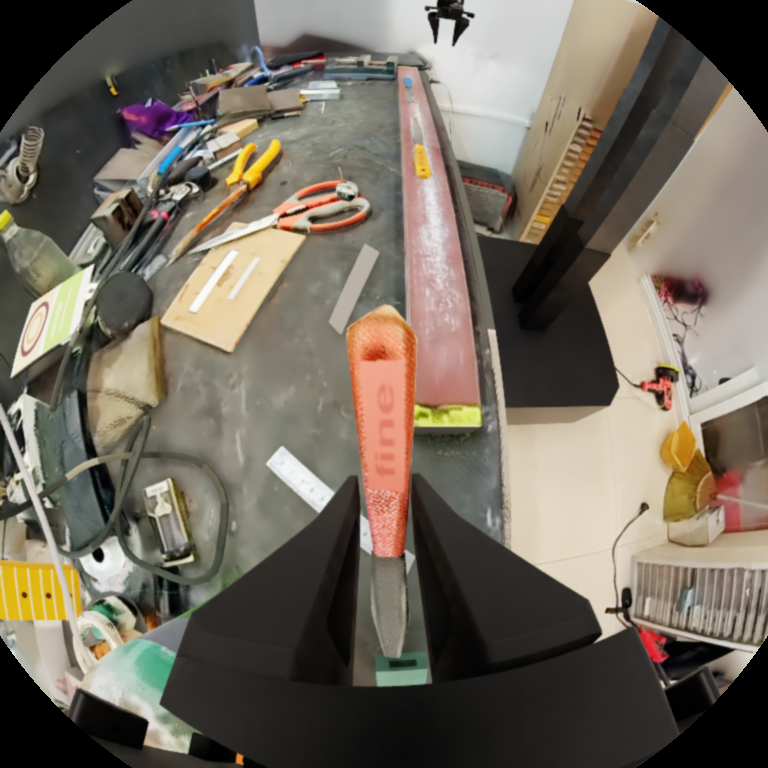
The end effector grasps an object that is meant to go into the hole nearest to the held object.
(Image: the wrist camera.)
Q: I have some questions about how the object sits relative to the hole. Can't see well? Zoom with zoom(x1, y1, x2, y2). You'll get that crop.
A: zoom(350, 590, 450, 690)
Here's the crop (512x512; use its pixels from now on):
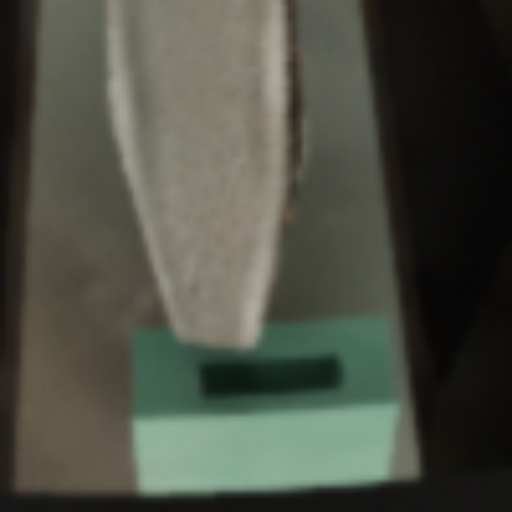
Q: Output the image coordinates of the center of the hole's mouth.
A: (269, 377)
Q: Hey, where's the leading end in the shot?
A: (215, 342)
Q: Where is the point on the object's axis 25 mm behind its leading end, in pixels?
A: (213, 246)
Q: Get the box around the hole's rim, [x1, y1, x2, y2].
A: [195, 355, 344, 397]
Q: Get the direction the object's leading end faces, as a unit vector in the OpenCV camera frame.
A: [0.03, 0.97, 0.25]
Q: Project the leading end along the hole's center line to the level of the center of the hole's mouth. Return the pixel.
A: (217, 400)
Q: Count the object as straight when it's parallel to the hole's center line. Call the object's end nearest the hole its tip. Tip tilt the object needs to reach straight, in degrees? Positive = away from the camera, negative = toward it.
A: -4°
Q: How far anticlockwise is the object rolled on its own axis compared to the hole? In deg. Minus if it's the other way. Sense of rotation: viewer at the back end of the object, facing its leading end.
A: -13
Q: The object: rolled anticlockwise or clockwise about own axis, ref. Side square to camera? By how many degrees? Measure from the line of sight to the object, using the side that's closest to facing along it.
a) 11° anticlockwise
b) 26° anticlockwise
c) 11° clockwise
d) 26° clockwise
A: c
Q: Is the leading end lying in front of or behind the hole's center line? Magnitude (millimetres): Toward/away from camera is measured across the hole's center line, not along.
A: 3.5 mm in front
